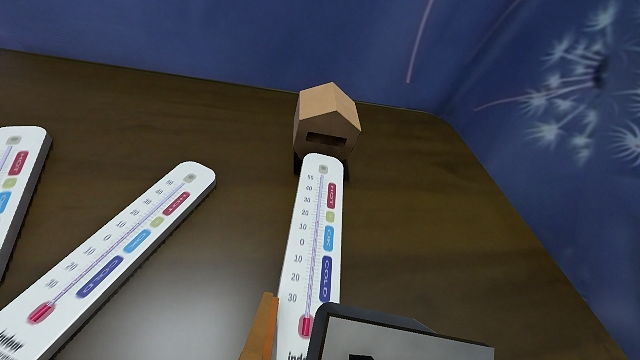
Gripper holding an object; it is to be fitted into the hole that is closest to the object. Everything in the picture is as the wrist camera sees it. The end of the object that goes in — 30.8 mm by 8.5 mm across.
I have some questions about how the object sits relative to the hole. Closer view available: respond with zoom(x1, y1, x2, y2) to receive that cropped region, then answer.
zoom(210, 100, 420, 310)
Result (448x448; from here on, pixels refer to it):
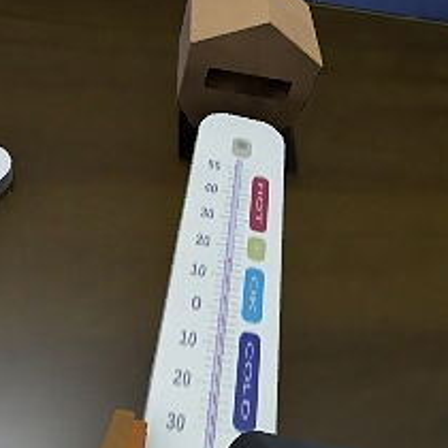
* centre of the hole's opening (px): [248, 84]
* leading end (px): [242, 125]
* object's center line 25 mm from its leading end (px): [236, 175]
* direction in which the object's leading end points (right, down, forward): [0.08, -0.73, 0.68]
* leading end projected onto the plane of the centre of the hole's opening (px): [240, 101]
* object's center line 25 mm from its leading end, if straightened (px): [245, 177]
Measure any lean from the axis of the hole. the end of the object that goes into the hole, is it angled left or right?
right
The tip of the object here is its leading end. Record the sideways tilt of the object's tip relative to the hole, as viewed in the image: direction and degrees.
Right, 7°
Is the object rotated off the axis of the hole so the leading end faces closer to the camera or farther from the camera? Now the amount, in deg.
2° farther
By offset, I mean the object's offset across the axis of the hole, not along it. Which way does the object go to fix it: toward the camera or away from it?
Toward the camera, 8 mm.
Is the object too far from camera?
Yes
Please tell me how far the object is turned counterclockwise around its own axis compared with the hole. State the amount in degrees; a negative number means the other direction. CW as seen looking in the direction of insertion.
1
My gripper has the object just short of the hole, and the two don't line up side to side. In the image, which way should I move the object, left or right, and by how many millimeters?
Right, 3 mm
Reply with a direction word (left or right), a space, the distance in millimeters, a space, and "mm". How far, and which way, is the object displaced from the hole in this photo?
left 3 mm
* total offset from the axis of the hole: 8 mm
